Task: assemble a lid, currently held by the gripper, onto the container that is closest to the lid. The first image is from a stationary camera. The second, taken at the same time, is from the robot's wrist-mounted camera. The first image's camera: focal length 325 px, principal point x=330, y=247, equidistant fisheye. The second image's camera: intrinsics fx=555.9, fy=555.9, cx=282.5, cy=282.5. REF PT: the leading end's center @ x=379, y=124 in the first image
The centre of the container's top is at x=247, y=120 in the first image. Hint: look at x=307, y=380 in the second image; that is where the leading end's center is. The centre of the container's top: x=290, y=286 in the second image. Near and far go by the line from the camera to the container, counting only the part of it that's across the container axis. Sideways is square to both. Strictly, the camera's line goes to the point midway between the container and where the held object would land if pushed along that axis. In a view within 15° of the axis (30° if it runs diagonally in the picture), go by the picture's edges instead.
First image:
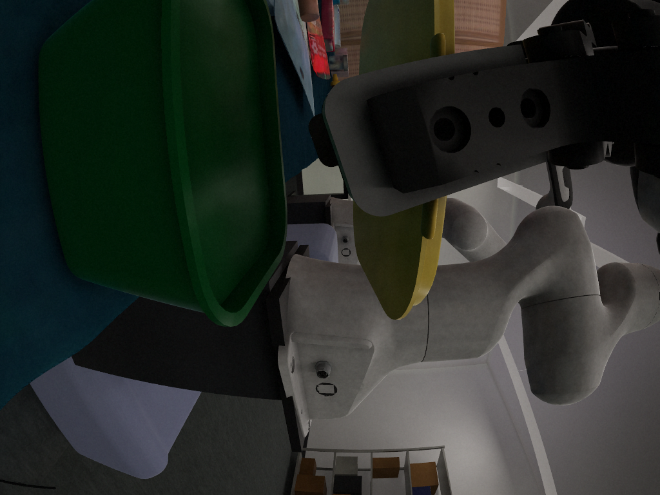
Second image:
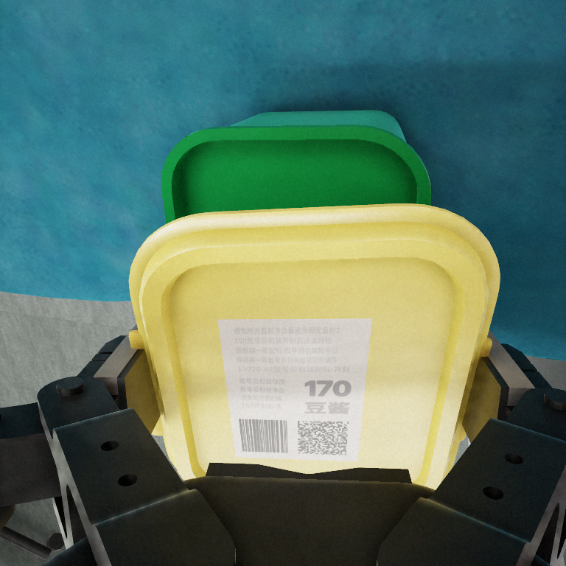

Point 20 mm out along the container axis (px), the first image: x=324, y=112
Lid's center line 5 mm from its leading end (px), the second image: x=307, y=397
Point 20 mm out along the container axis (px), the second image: x=274, y=327
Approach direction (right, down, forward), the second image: [0.23, -0.53, 0.82]
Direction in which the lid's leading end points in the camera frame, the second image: [0.05, -0.61, 0.79]
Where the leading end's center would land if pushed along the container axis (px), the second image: x=330, y=300
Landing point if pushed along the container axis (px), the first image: x=261, y=132
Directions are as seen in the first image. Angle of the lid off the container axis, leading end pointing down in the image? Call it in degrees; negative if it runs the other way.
-5.6
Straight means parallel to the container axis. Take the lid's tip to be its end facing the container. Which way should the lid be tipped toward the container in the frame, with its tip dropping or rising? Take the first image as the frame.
dropping
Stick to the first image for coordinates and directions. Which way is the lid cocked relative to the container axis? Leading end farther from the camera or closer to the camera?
Closer
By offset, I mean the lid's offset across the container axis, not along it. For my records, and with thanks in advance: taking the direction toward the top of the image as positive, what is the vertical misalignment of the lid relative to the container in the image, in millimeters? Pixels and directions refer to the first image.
-3.7 mm
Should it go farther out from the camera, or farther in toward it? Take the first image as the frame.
Farther in toward the camera, 11.4 mm.
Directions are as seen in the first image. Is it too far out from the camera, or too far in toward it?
Too far out from the camera, 11.4 mm.
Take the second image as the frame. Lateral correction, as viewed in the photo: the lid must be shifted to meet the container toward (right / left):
Left
